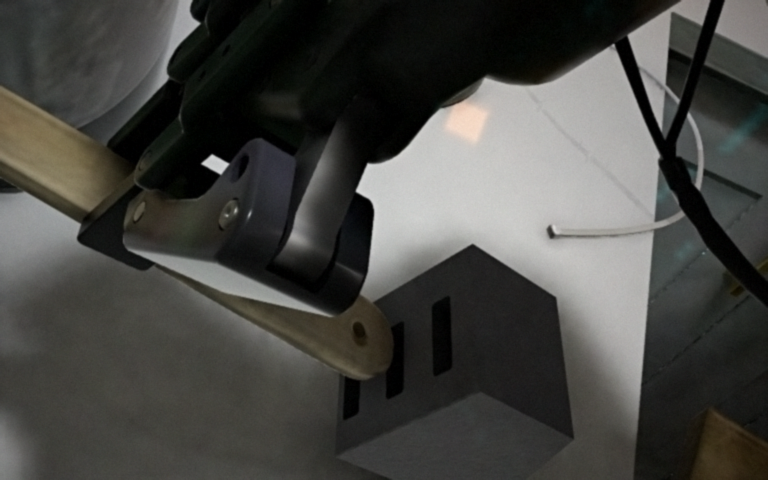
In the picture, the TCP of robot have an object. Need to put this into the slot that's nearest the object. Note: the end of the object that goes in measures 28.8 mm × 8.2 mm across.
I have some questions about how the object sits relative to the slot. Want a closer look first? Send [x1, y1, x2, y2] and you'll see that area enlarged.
[300, 280, 430, 410]
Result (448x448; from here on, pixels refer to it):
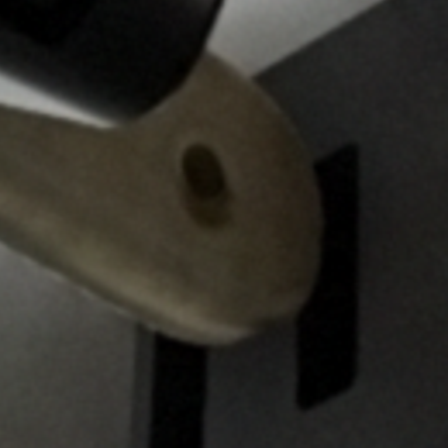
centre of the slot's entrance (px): [327, 274]
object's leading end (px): [297, 255]
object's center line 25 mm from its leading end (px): [127, 158]
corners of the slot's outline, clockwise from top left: [300, 170], [358, 138], [356, 386], [295, 415]
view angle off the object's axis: 51°
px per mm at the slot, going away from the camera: 5.7
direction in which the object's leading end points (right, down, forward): [0.68, 0.46, 0.57]
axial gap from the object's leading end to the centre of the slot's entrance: 4.6 mm
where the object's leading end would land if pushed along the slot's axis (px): [330, 271]
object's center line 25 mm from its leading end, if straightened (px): [114, 163]
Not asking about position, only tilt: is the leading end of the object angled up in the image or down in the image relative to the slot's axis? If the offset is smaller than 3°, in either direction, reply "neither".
neither
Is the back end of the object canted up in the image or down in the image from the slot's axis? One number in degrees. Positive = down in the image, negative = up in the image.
-2
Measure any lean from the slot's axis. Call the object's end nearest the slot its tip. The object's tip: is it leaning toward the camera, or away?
away
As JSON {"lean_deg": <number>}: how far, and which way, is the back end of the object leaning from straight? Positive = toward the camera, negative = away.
{"lean_deg": 4}
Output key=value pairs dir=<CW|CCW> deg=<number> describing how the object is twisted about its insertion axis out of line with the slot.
dir=CW deg=4
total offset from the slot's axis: 0.4 mm
